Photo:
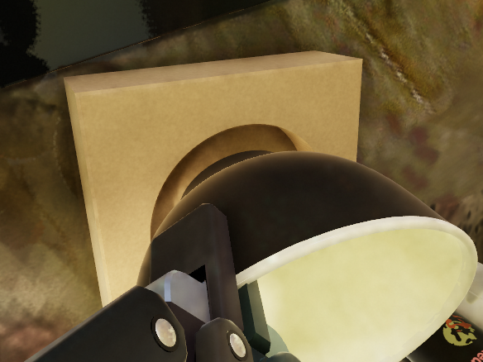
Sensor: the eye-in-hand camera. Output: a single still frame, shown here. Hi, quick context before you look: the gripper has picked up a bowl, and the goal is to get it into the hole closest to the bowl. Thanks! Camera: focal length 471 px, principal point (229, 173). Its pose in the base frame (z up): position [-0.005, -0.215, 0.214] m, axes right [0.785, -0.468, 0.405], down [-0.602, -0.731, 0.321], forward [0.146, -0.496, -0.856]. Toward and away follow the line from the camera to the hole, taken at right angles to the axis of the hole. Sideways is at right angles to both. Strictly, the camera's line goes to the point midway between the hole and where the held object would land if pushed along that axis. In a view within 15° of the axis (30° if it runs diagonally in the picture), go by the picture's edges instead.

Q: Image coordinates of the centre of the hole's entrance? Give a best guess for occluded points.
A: (246, 220)

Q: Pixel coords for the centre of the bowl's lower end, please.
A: (239, 199)

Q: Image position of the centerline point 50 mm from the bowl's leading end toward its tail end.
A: (291, 302)

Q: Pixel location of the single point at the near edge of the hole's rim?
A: (179, 161)

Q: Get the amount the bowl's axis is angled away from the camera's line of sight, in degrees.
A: 51°

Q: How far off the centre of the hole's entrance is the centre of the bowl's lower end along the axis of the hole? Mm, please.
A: 15 mm

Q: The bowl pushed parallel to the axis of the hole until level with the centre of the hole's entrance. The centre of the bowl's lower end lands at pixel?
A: (224, 186)

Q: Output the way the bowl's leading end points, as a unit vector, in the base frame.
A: [0.23, 0.30, -0.93]

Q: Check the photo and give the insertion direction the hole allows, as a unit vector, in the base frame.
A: [0.00, 0.00, -1.00]

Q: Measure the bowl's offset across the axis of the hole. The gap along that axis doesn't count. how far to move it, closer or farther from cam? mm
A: farther, 21 mm

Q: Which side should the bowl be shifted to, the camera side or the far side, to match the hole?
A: The far side, 21 mm.

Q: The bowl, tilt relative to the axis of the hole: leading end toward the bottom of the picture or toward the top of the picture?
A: Up

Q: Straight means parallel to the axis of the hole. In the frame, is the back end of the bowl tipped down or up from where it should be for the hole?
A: down

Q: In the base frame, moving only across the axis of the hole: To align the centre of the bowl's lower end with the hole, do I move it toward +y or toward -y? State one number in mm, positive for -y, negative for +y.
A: 21

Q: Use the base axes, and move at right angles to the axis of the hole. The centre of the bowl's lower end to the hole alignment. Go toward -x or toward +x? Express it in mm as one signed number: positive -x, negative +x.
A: 0

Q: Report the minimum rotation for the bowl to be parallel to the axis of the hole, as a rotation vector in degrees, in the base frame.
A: [-18, 14, 0]

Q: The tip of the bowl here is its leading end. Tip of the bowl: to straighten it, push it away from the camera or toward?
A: Away

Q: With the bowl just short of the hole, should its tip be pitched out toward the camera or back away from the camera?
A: Back away from the camera

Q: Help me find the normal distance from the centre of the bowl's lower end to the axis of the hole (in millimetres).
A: 21 mm
